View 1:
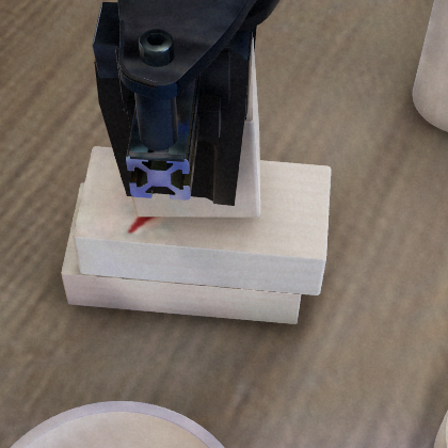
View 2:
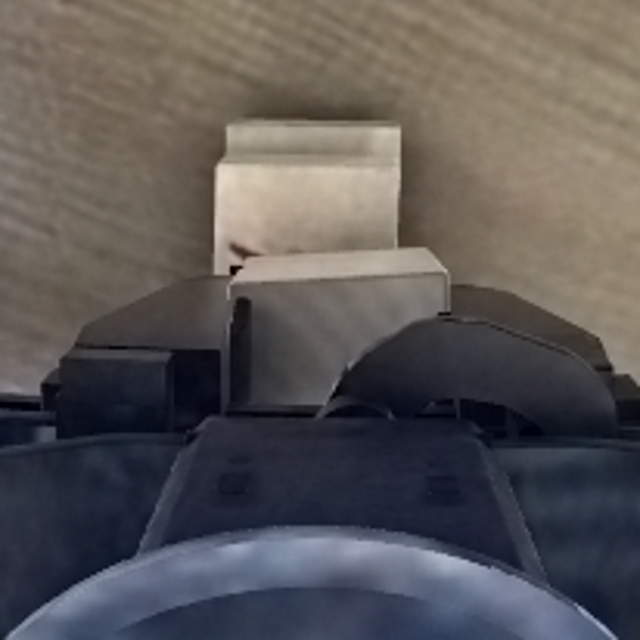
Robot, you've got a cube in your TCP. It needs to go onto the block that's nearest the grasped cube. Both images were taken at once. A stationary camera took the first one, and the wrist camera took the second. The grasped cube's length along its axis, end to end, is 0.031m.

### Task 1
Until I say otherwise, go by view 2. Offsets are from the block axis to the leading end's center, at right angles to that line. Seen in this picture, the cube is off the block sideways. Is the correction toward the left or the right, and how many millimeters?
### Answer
Toward the left, 5 mm
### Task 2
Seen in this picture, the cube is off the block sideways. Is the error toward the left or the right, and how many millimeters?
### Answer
Toward the right, 5 mm
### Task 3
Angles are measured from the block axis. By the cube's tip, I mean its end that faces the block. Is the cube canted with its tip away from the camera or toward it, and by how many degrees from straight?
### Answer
Tip away from the camera, 4.9°
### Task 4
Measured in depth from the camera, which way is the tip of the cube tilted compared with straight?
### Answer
Away from the camera
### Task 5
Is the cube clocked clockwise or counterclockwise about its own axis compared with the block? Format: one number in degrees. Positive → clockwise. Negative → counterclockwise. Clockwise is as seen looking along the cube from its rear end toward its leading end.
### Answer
-2.9
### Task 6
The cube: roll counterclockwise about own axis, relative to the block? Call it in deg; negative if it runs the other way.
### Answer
2.9
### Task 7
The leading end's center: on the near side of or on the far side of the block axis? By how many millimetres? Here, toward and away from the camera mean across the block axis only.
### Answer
Near side, 2 mm
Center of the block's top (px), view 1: (205, 199)
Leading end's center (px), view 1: (199, 171)
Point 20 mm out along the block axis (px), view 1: (204, 142)
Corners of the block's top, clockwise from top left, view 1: (92, 143), (332, 164), (327, 260), (70, 236)
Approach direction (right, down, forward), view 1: [-0.03, 0.54, 0.84]
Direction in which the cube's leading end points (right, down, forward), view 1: [0.06, 0.55, 0.84]
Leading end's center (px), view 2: (337, 344)
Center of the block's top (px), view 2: (302, 349)
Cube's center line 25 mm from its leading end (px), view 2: (335, 378)
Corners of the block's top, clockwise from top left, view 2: (214, 160), (402, 167), (385, 522), (209, 515)
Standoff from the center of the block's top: 4 mm
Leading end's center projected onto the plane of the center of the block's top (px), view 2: (337, 338)
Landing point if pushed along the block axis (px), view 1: (199, 181)
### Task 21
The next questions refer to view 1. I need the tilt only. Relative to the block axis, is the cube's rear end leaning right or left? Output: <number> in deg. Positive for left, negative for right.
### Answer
4.9
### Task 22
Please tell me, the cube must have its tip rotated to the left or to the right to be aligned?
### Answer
To the left.
